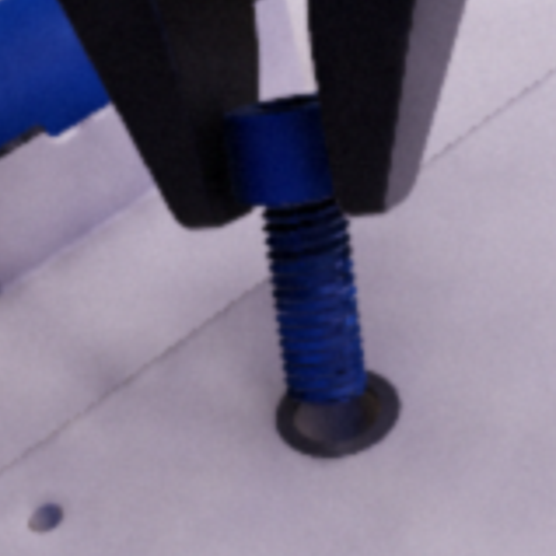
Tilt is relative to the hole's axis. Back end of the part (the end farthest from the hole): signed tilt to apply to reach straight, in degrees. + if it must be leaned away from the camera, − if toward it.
-21°
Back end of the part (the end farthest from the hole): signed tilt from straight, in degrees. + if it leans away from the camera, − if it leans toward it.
21°
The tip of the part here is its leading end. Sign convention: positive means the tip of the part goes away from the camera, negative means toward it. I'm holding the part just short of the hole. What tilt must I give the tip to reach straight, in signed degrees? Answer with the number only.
21
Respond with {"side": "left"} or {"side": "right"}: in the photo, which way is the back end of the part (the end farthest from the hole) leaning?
{"side": "right"}
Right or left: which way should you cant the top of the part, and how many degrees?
Left, 6 degrees
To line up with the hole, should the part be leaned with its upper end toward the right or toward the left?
Its upper end should be leaned toward the left.
